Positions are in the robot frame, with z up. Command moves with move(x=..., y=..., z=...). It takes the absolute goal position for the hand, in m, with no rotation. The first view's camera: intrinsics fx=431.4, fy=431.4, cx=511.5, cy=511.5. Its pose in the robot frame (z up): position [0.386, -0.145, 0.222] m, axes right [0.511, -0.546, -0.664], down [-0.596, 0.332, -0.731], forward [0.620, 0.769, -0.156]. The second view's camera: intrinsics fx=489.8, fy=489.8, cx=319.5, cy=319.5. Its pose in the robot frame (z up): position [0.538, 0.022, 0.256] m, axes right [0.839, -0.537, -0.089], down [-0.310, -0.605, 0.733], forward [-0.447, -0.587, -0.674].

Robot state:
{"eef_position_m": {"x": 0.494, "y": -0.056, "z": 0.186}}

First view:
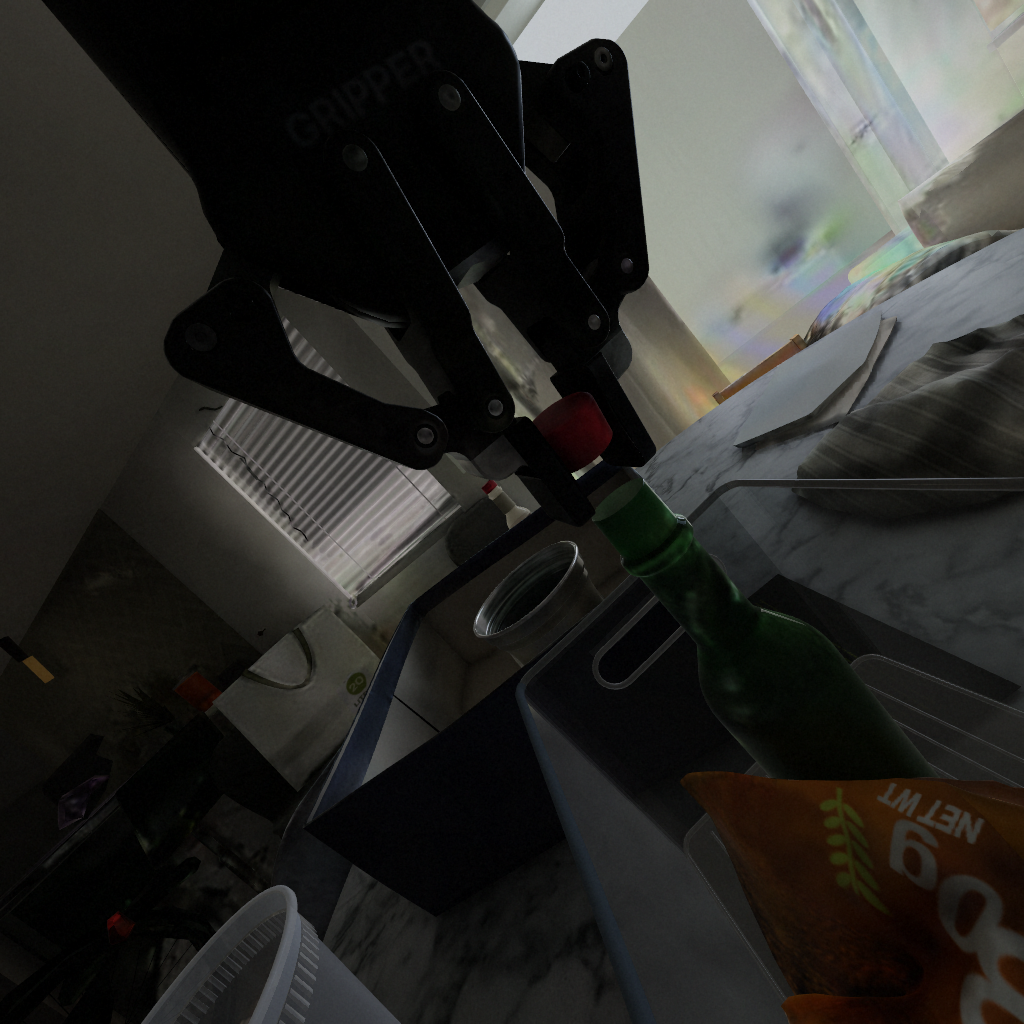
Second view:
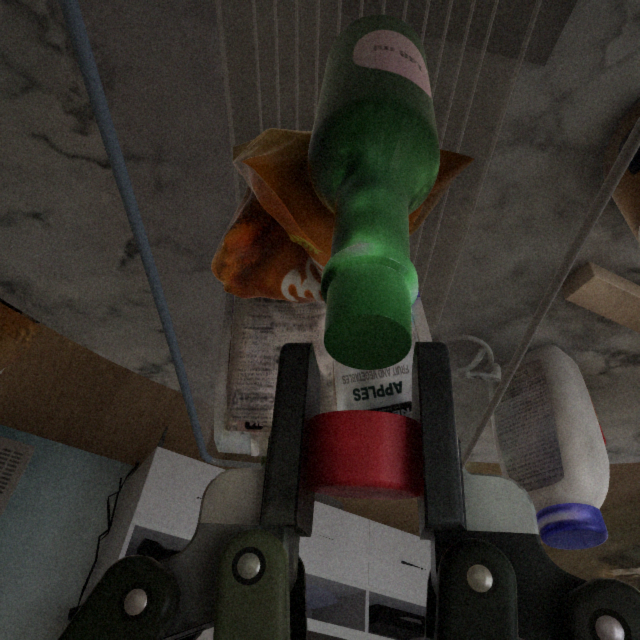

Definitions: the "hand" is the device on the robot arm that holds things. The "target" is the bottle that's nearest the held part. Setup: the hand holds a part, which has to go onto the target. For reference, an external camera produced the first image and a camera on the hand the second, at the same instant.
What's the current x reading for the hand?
0.494

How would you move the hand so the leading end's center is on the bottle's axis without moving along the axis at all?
move(x=0.495, y=-0.054, z=0.186)

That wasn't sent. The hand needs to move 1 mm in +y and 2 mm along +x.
move(x=0.496, y=-0.055, z=0.186)
